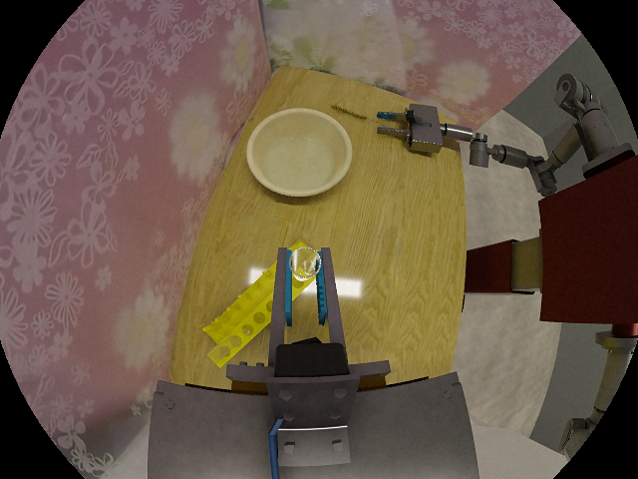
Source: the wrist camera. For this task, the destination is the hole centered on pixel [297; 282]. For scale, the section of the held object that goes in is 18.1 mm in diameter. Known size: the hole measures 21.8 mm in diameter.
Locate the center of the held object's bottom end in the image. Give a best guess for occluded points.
(301, 274)

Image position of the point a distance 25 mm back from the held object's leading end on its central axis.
(301, 273)

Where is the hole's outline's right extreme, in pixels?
(304, 282)

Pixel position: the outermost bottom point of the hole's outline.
(297, 288)

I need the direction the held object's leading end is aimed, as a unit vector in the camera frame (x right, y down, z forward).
[-0.09, 0.19, 0.98]

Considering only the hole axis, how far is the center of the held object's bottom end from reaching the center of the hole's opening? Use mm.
Hard to tell from nearly end-on: about 77 to 118 mm. A look from the side would settle it.

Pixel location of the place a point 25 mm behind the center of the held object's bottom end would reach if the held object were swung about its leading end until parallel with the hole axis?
(301, 273)

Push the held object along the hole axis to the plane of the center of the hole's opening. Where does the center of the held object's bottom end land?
(300, 276)

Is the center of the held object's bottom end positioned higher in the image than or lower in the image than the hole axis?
higher

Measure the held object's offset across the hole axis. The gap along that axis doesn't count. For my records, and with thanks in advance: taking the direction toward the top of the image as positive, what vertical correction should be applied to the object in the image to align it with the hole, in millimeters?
-10.4 mm
